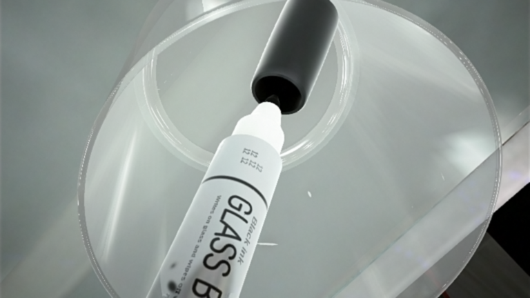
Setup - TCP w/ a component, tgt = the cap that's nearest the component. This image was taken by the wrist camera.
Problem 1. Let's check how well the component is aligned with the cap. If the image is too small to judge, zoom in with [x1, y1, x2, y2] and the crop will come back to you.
[210, 30, 360, 180]
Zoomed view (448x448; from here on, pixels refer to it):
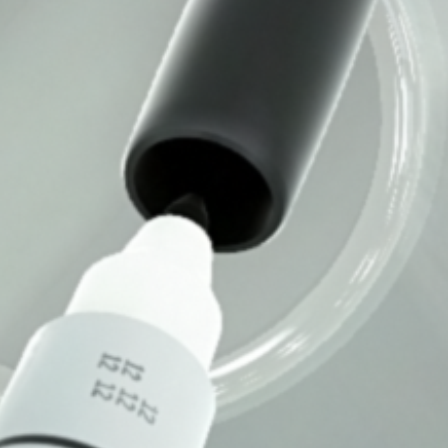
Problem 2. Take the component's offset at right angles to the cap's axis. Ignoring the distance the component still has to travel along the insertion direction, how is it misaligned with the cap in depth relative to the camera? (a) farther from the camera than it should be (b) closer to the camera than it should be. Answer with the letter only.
b
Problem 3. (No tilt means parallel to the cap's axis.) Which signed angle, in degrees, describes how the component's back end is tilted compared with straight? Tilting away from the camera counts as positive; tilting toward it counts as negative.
-6°
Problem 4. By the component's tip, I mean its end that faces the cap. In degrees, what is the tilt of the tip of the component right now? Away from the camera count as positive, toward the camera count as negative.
+6°
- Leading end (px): [194, 199]
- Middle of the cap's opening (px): [202, 193]
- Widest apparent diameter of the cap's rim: 146 px
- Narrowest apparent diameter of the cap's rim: 100 px
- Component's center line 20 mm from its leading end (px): [133, 350]
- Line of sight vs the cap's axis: 47°
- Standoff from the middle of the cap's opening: 2.8 mm
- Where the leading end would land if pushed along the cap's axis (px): [203, 179]
